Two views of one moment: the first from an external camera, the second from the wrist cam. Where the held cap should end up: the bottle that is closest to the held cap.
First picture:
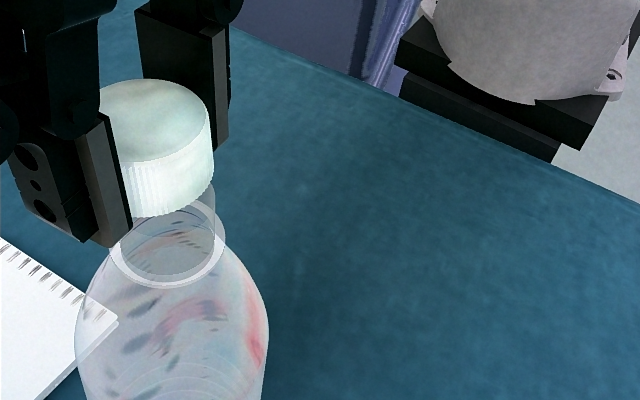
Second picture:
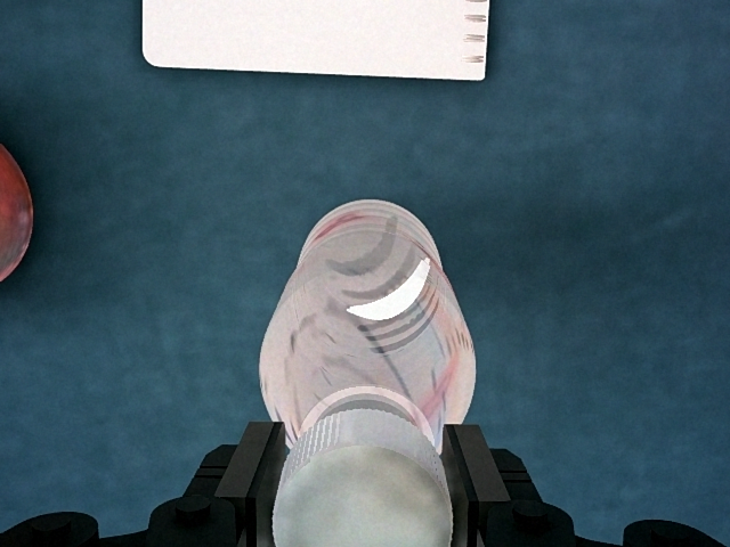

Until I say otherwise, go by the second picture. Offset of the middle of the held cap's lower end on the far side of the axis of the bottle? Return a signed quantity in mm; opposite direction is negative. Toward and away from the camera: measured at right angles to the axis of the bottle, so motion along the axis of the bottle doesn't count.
-4.5
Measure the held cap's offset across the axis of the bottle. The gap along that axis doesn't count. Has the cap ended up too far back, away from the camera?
No
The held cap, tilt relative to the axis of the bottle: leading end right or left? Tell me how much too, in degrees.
0 degrees
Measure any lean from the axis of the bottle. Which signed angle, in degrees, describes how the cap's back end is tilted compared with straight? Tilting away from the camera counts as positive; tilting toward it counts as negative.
-5°
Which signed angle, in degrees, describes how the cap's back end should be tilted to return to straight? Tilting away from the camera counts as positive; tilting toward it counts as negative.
+5°
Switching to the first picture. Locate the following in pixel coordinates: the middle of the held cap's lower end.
[149, 171]
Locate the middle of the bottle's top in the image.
[167, 236]
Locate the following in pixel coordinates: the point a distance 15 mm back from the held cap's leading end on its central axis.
[141, 125]
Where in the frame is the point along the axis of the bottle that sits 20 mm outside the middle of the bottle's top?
[164, 189]
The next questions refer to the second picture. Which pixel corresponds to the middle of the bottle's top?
[365, 451]
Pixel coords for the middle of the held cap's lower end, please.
[363, 486]
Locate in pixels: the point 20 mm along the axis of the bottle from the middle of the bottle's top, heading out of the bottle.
[364, 497]
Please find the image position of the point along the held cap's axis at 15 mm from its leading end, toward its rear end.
[362, 522]
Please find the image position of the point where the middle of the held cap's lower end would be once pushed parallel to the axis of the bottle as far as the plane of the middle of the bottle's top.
[364, 433]
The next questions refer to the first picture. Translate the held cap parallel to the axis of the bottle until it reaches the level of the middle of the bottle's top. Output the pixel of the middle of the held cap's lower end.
[154, 229]
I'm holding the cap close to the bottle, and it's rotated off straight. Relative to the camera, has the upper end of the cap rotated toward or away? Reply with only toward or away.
away
